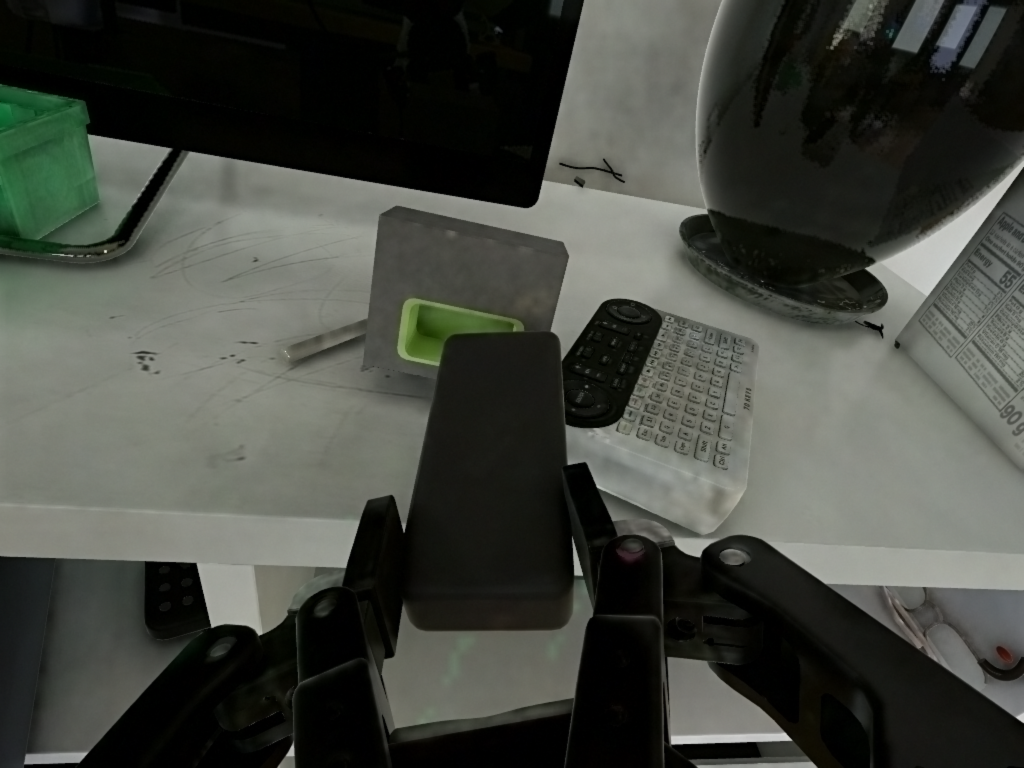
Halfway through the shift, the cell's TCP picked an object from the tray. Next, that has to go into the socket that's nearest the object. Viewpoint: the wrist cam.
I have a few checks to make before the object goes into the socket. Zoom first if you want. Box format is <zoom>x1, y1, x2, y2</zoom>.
<zoom>210, 208, 770, 768</zoom>
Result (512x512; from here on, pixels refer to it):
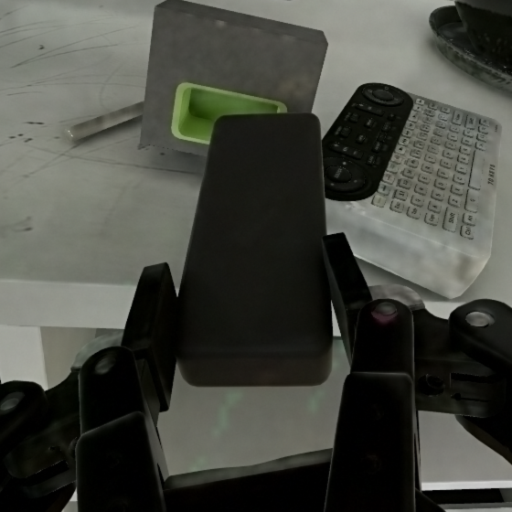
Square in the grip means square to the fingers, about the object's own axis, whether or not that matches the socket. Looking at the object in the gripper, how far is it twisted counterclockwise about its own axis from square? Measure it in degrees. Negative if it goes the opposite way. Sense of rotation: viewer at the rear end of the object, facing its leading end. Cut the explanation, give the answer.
-3
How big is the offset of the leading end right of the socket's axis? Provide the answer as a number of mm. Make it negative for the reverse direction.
19
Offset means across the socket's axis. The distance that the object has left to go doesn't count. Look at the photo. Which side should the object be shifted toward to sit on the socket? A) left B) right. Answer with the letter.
A
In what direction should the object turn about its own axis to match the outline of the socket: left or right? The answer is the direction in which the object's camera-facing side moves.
right
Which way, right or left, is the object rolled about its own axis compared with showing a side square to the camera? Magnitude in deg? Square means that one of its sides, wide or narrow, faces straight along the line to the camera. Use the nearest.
left, 7 degrees
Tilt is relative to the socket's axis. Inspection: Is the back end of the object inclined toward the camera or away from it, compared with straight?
The back end is inclined 17° away from the camera.
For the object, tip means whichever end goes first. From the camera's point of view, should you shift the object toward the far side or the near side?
The far side
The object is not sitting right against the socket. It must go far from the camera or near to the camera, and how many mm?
Far from the camera, by 5 mm.
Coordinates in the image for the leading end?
[268, 131]
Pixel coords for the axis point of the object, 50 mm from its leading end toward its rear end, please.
[263, 215]
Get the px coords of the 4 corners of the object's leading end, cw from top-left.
[219, 112], [314, 109], [315, 149], [225, 152]
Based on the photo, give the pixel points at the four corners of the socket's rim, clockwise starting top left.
[183, 85], [282, 105], [271, 153], [177, 134]
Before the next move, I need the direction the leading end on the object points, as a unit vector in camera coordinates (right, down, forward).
[0.03, -0.66, 0.75]
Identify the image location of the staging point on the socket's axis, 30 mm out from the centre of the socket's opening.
[221, 144]
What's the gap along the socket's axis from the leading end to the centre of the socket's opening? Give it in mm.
17 mm
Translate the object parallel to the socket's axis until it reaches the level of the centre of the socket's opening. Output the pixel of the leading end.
[269, 118]
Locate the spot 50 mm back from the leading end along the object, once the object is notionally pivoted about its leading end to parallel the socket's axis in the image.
[264, 182]
